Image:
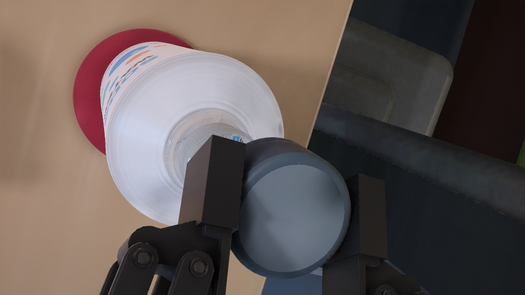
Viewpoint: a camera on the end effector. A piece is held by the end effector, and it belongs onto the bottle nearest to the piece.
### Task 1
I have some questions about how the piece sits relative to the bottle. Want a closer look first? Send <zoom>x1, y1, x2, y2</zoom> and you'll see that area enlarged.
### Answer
<zoom>140, 90, 340, 290</zoom>
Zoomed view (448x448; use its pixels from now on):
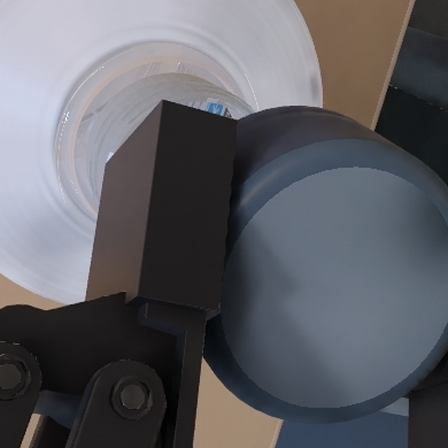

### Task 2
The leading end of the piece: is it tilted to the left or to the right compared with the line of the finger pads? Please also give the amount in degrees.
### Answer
0°

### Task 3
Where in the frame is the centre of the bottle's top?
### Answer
(194, 182)

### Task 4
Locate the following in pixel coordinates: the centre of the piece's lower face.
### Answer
(287, 236)

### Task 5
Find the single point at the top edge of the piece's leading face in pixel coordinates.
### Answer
(286, 104)

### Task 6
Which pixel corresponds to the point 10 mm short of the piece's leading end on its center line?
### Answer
(316, 265)

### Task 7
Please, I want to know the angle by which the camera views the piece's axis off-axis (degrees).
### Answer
26

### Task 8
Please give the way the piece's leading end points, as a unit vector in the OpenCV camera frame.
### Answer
[-0.30, -0.21, 0.93]

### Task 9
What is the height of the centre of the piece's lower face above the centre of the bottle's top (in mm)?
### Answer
24.9

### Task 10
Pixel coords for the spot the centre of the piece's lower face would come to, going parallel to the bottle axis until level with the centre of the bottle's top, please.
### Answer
(227, 178)

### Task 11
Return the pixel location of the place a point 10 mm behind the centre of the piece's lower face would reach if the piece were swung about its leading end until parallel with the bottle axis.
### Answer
(318, 266)

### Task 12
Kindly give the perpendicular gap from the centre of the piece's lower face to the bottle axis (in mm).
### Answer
4.5
